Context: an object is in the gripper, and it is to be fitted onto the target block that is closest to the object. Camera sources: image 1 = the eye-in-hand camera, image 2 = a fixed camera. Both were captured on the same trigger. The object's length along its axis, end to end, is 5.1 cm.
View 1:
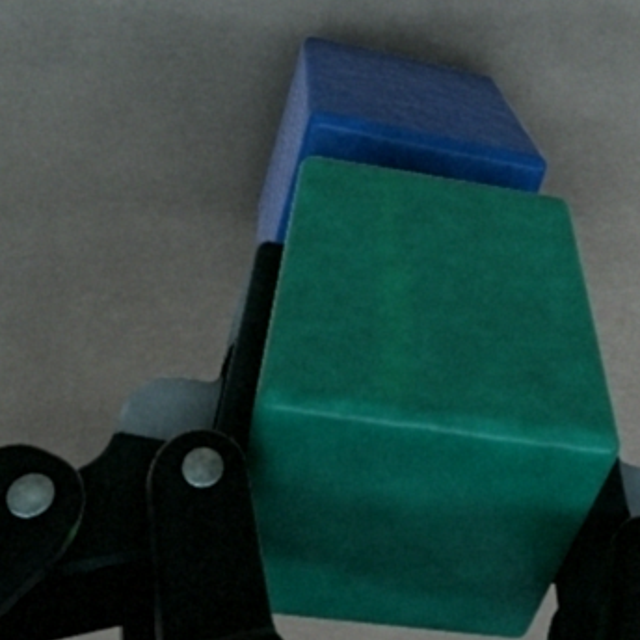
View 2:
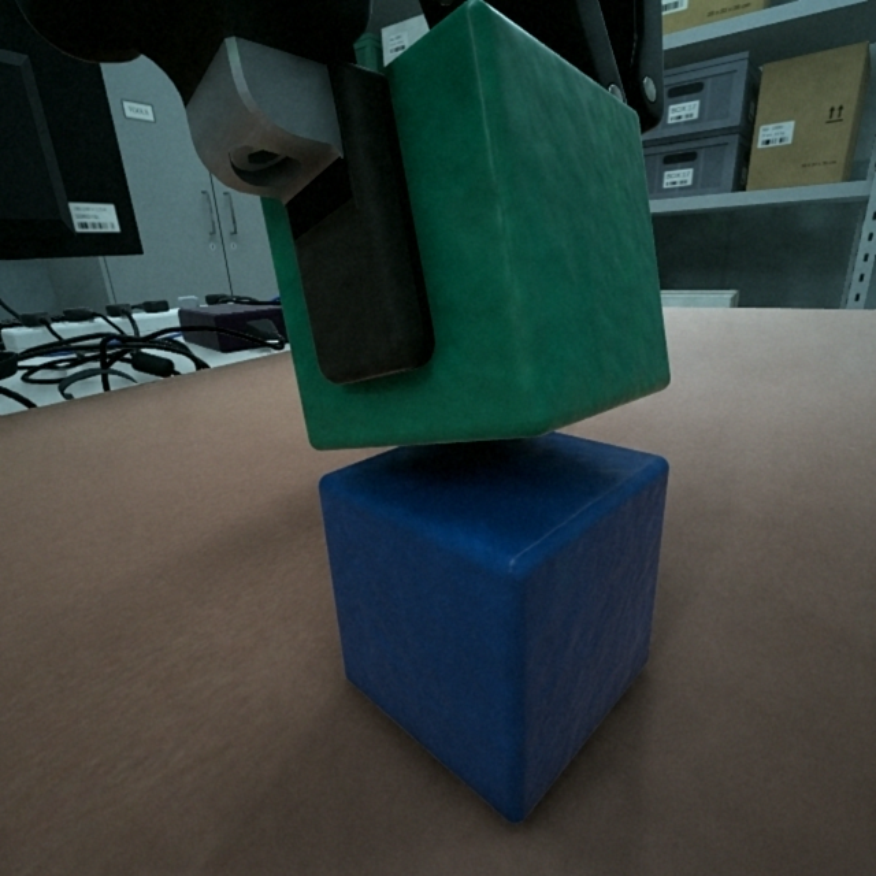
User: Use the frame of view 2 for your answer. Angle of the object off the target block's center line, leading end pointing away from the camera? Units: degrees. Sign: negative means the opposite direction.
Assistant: -13
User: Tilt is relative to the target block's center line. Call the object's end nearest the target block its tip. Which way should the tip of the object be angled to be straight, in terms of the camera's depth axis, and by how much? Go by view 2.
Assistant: Away from the camera, 13°
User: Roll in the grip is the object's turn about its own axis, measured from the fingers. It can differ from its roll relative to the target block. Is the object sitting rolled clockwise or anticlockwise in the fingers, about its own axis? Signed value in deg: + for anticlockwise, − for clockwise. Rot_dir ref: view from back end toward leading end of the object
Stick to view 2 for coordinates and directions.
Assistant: 6
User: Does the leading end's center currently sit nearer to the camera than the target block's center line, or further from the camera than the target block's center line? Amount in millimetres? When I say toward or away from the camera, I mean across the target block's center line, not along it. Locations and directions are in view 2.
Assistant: 0.6 mm nearer
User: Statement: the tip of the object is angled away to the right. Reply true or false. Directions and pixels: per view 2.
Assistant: true
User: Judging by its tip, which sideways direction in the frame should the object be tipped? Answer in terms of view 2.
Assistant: Left
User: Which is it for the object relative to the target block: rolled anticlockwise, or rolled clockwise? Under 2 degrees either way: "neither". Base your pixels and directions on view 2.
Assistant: Anticlockwise
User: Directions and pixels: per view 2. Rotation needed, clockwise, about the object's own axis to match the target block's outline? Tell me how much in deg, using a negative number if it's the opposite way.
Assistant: 5
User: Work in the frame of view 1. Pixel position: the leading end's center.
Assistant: (411, 270)
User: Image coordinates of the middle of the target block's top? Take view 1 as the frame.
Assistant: (402, 247)
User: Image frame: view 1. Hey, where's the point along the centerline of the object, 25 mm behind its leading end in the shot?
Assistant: (409, 382)
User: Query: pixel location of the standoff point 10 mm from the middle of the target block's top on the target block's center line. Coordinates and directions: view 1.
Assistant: (409, 275)
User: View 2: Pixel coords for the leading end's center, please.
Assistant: (493, 420)
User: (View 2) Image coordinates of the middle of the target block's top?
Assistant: (493, 464)
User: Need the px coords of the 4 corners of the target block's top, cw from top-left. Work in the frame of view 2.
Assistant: (313, 474), (481, 411), (672, 454), (517, 568)
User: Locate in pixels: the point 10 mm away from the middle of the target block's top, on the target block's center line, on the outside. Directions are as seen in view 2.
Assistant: (492, 415)
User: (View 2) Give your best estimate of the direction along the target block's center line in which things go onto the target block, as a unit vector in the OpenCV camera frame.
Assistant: [0.05, 0.94, 0.34]
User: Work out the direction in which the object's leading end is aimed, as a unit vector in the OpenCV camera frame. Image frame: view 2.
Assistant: [0.17, 0.98, 0.11]
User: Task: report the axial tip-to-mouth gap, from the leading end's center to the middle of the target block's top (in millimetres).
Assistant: 9.1
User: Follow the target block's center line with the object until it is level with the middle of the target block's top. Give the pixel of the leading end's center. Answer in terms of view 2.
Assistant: (494, 465)
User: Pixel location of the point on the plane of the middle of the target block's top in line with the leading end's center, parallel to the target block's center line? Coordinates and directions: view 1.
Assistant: (404, 245)
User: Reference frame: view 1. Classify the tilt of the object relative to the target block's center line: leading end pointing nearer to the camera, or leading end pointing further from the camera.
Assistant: Nearer
